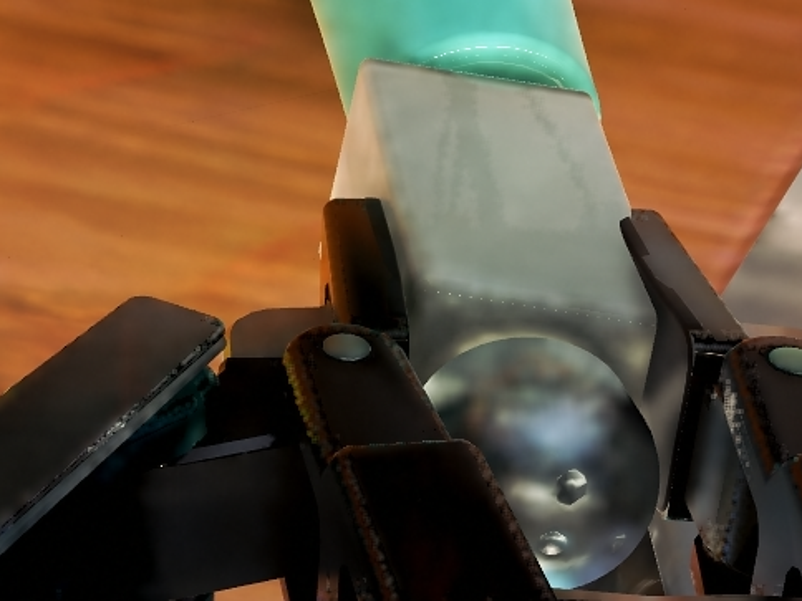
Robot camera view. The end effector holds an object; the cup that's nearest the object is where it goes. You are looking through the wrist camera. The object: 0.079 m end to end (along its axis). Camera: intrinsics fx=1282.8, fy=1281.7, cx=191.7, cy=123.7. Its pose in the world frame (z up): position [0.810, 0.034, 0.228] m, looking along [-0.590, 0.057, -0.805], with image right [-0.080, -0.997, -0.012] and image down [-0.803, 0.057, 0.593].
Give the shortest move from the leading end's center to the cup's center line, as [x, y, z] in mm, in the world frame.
[0.9, -5.5, 0.0]
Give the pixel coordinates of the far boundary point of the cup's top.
(500, 229)
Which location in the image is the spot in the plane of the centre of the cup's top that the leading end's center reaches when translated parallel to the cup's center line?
(443, 148)
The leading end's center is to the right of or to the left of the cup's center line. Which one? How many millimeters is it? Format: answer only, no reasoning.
Left, 5.6 mm
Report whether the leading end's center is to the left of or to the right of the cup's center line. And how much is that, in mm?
Left, 5.6 mm
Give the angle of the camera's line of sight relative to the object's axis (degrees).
28 deg
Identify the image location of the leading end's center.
(449, 174)
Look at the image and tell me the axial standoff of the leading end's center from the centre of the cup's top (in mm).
6.5 mm
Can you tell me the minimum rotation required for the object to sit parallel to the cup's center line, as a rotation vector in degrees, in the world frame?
[2, -12, 0]
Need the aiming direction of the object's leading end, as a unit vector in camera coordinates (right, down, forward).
[0.06, -0.42, 0.90]
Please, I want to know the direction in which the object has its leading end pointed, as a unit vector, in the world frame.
[-0.20, -0.03, -0.98]
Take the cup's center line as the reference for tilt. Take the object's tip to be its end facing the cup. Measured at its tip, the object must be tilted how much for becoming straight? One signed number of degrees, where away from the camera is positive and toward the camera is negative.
-12°
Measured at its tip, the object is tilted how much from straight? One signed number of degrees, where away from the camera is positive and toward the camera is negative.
+12°
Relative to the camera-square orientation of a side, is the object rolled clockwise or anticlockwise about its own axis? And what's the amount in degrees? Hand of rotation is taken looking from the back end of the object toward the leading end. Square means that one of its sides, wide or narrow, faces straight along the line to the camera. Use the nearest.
Clockwise, 27 deg
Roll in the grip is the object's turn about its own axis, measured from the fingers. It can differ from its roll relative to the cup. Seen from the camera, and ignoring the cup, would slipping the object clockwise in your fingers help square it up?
No
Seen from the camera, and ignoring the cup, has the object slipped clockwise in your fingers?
Yes
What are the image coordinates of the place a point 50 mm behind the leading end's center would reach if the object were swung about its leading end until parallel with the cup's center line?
(511, 430)
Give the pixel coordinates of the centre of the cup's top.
(479, 142)
